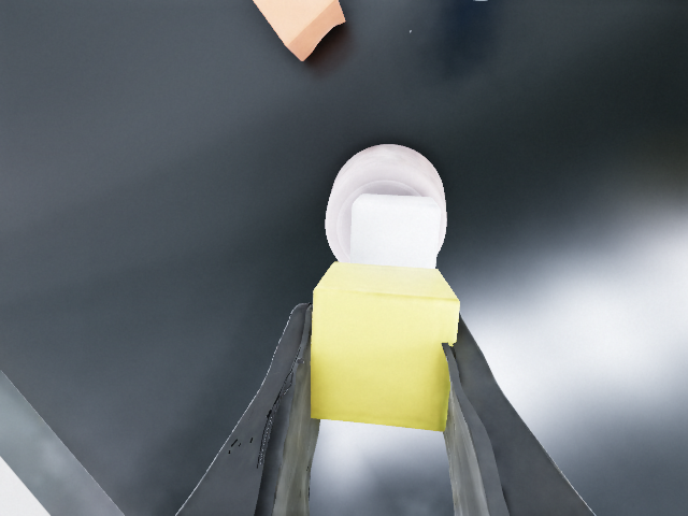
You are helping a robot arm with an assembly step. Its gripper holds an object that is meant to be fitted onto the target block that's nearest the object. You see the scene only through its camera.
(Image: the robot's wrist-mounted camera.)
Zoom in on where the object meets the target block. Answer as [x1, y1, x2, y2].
[220, 90, 560, 430]
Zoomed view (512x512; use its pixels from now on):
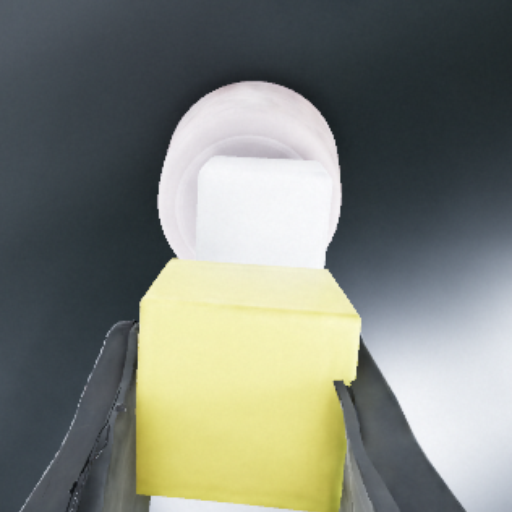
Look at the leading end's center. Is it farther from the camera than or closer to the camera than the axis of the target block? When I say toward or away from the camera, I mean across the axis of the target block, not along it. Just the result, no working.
farther
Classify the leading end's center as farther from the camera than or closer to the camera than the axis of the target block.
farther
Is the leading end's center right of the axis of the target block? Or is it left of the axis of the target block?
left
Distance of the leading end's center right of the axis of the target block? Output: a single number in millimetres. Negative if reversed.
-4
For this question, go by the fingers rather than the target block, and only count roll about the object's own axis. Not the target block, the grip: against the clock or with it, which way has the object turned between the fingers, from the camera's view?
with
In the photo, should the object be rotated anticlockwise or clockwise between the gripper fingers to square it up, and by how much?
It should be rotated 6.6° anticlockwise between the fingers.
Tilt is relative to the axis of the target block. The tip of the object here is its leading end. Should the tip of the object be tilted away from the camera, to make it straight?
No
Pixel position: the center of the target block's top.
[261, 235]
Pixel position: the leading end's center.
[242, 339]
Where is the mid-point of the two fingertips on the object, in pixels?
[239, 345]
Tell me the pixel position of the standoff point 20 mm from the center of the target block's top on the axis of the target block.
[261, 258]
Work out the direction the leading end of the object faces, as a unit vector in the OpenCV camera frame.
[0.11, -0.19, 0.98]
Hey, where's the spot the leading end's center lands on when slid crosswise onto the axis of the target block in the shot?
[261, 264]
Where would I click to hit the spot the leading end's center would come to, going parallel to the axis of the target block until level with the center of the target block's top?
[245, 299]
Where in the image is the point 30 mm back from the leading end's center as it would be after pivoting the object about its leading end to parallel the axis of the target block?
[238, 418]
